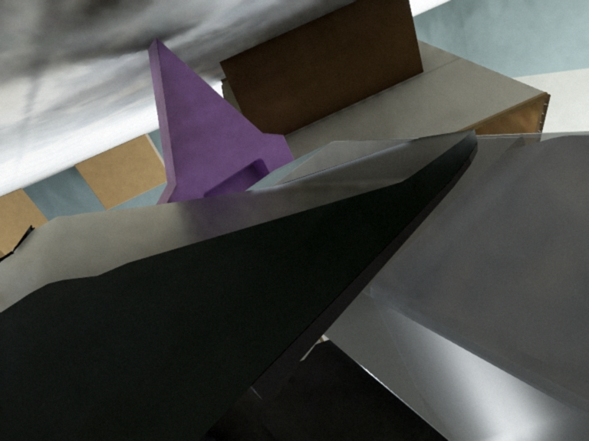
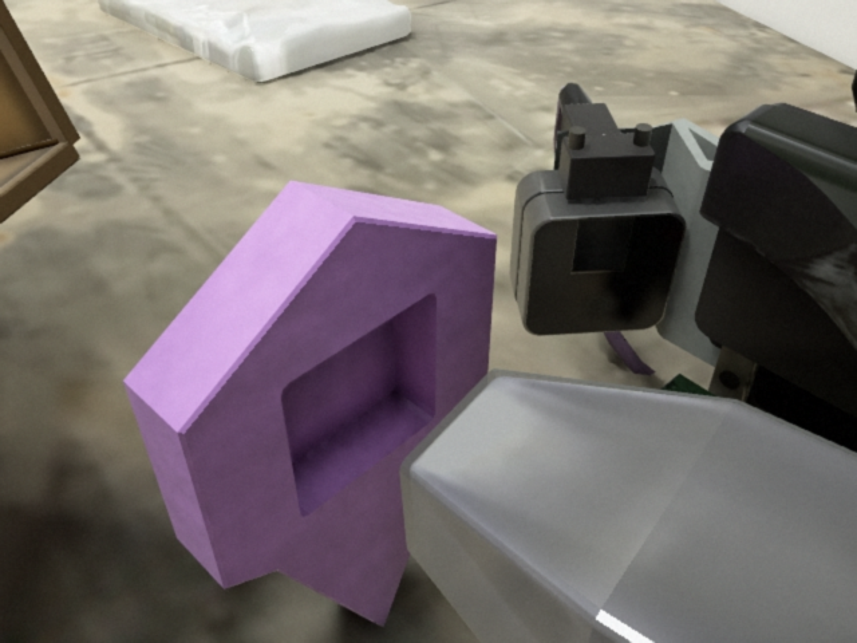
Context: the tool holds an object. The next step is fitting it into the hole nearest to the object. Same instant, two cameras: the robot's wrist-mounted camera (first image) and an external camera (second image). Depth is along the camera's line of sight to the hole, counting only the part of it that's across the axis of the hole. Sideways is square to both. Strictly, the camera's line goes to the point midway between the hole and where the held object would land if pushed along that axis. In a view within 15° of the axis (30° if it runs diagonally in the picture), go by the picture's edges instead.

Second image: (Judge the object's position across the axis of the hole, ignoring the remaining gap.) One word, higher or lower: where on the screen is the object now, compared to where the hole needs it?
higher

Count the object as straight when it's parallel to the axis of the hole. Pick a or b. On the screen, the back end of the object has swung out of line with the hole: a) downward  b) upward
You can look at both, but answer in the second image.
b

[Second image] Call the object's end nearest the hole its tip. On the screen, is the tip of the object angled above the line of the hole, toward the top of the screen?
No

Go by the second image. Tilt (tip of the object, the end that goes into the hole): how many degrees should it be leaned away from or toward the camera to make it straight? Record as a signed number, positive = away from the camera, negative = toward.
3°

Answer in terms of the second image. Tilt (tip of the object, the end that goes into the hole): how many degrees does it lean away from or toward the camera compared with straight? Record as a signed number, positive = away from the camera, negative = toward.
-3°

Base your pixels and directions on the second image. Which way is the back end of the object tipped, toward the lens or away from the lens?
Away from the lens

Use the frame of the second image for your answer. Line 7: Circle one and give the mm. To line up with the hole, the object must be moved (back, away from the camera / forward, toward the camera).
Forward, toward the camera, 2 mm

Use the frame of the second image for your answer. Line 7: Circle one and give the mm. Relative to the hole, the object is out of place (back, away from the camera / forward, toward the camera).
Back, away from the camera, 2 mm

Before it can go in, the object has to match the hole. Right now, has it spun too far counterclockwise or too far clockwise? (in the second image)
counterclockwise
